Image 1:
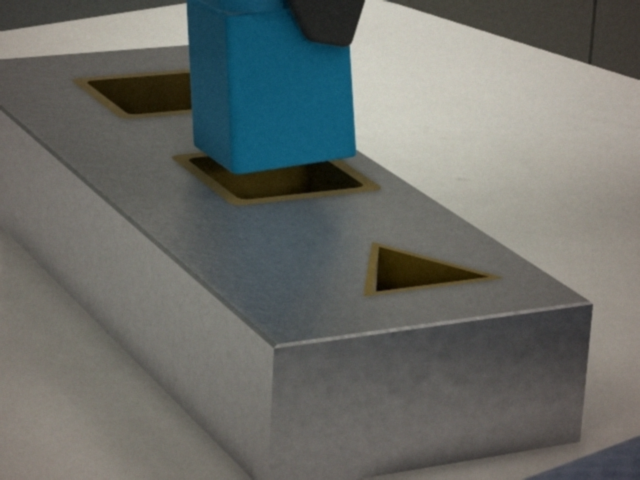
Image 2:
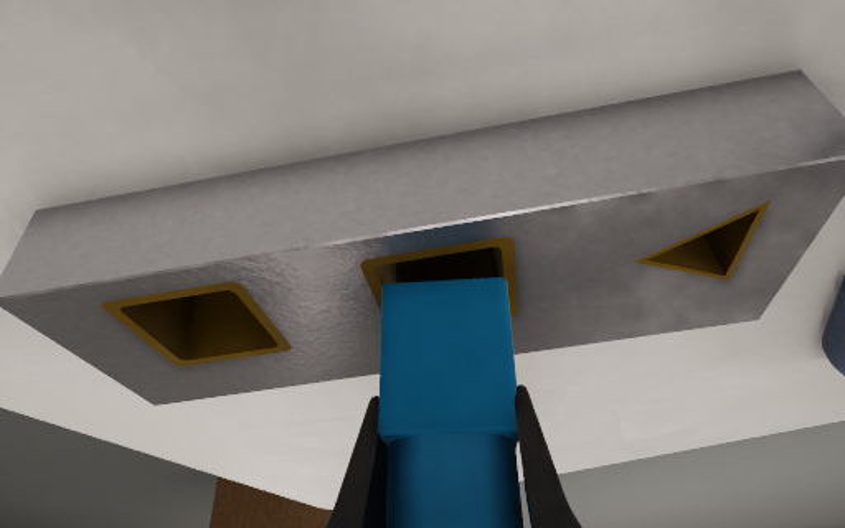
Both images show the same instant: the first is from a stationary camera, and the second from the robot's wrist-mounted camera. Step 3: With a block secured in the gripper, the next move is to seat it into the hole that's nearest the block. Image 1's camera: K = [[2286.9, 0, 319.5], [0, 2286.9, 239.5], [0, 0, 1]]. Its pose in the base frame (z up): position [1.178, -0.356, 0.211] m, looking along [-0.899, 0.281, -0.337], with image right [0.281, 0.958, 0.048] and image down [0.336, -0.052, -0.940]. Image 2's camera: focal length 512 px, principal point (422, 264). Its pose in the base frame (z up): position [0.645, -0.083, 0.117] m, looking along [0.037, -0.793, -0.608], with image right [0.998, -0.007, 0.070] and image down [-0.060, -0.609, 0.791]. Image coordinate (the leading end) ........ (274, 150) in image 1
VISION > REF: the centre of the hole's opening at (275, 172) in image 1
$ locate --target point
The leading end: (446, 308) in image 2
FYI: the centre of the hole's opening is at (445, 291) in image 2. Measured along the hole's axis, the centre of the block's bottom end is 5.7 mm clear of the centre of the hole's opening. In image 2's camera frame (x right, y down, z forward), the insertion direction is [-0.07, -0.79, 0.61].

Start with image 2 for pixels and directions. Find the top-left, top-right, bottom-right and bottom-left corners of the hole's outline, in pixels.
(373, 266), (501, 245), (506, 312), (399, 328)
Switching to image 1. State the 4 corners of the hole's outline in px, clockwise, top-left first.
(186, 158), (307, 146), (366, 186), (240, 200)
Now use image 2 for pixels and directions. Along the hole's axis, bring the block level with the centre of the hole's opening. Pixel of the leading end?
(444, 292)
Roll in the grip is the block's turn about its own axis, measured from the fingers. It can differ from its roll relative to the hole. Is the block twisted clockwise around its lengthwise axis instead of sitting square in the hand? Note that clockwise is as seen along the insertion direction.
Yes
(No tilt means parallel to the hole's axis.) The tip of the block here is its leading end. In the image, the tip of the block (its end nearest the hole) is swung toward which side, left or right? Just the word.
right
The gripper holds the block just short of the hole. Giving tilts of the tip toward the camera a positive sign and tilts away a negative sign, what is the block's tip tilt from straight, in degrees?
+4°
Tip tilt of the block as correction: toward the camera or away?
As correction, the tip should be tilted 4° away from the camera.
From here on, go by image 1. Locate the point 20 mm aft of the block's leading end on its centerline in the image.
(269, 72)
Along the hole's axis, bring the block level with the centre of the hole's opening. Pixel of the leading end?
(273, 172)
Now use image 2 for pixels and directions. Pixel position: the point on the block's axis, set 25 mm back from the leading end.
(450, 395)
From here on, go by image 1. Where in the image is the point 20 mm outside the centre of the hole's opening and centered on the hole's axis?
(278, 95)
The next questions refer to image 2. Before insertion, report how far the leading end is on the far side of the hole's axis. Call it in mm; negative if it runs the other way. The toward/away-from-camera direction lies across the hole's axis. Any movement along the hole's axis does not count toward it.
0.5
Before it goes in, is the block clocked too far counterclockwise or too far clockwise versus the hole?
clockwise
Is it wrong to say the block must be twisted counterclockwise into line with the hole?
No
